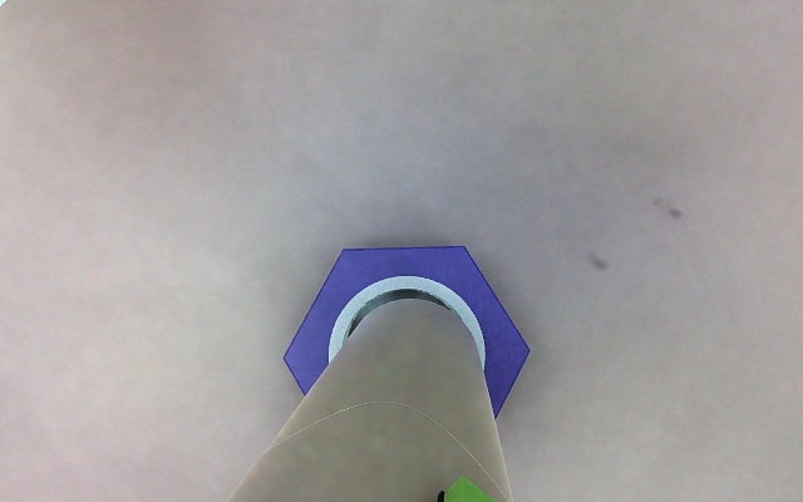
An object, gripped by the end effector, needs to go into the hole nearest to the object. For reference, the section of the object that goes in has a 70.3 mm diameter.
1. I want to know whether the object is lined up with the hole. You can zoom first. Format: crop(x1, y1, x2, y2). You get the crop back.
crop(310, 202, 610, 502)
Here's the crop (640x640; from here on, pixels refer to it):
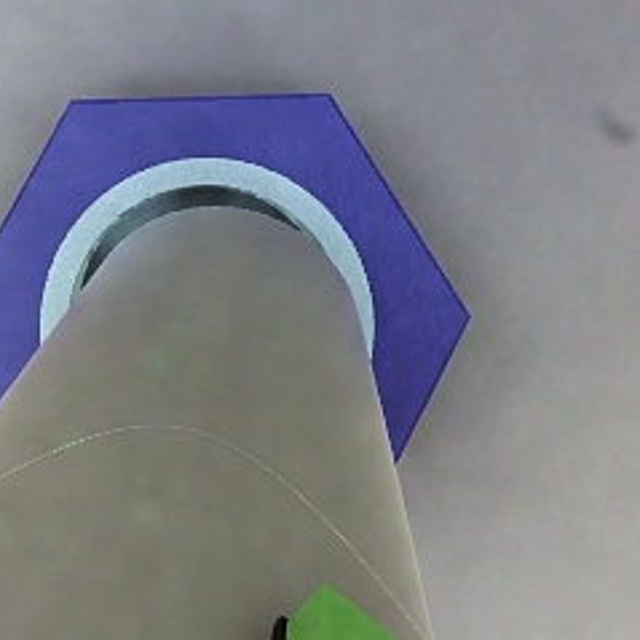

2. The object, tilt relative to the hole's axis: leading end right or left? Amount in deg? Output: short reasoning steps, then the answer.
Leading end at (221, 334)
50 mm back along its center line: (195, 454)
If it were straight, that would be at (231, 368)
The difference has a component of 35.2 px left
At about 5.2 px/mm, that's 35.2 / 5.2 = 6.8 mm
Its rear end leans asin(6.8 / 50) = 8° that way, so its leading end points right
=> 8° right

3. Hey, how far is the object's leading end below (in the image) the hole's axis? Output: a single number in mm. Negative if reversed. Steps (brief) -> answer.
Leading end at (221, 334), hole at (207, 324)
Gap along the axis ≈ 13.4 mm
Pushed straight in, it lands at (219, 327)
Its miss has a component of 2.4 px toward the bottom of the picture
Scale that way ≈ 4.01 px/mm
Offset = 2.4 / 4.01 = 0.6 mm
=> 0.6

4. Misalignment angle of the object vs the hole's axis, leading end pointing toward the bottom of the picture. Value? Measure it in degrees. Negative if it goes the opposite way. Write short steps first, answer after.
Leading end at (221, 334)
50 mm back along its center line: (195, 454)
If it were straight, that would be at (231, 368)
The difference has a component of 90.2 px toward the bottom of the picture
At about 5.32 px/mm, that's 90.2 / 5.32 = 17.0 mm
Its rear end leans asin(17.0 / 50) = 20° that way, so its leading end points toward the top of the picture
=> -20

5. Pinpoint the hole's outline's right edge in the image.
(347, 324)

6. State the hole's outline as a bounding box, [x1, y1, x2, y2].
[67, 184, 346, 468]

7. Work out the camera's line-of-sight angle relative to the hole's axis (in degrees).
7

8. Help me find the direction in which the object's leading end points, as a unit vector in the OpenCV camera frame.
[0.12, -0.25, 0.96]
